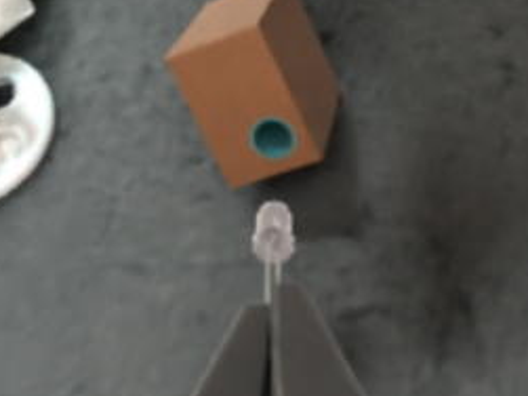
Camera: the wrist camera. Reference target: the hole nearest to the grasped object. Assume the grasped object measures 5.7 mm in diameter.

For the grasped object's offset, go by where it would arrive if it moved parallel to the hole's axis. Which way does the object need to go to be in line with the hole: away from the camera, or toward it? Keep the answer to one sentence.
It needs to go toward the camera.
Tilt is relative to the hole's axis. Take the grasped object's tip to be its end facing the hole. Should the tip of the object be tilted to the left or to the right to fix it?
The tip should be tilted to the right.
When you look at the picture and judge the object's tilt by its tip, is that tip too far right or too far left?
The tip is too far left.
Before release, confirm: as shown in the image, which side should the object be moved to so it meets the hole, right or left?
Left
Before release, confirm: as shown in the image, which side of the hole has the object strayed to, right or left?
Right
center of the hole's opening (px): (272, 138)
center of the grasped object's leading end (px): (274, 209)
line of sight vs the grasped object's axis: 34°
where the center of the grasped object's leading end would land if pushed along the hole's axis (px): (291, 159)
